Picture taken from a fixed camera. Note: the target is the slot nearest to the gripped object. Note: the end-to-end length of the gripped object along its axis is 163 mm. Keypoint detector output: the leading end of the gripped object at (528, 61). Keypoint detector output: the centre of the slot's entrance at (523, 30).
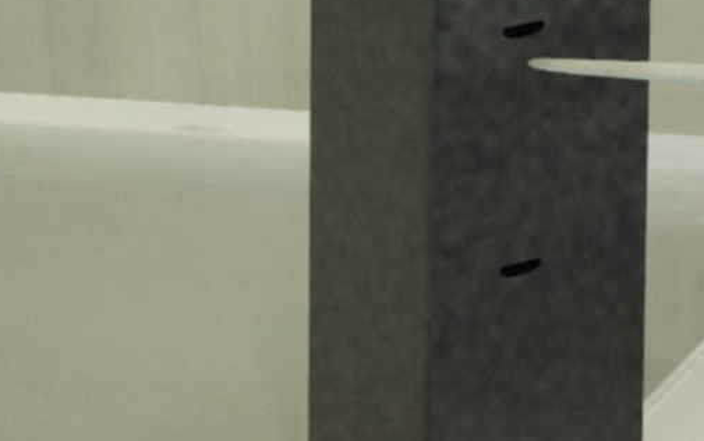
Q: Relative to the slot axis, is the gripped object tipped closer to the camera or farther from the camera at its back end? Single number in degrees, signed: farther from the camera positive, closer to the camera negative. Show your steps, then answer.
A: If it were straight, the gripped object would be seen about 49° from end-on
It's seen about 60° from end-on
Its back end leans 60 - 49 = 11° farther from the camera, so its leading end points closer to the camera
Answer: 11
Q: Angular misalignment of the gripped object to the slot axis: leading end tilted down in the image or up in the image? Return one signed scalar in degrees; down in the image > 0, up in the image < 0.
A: 4
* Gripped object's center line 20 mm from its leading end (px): (623, 73)
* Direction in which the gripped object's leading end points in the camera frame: [-0.84, -0.11, 0.53]
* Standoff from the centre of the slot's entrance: 2.9 mm
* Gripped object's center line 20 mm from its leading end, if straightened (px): (610, 78)
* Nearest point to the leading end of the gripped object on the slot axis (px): (535, 32)
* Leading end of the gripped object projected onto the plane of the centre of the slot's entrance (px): (517, 59)
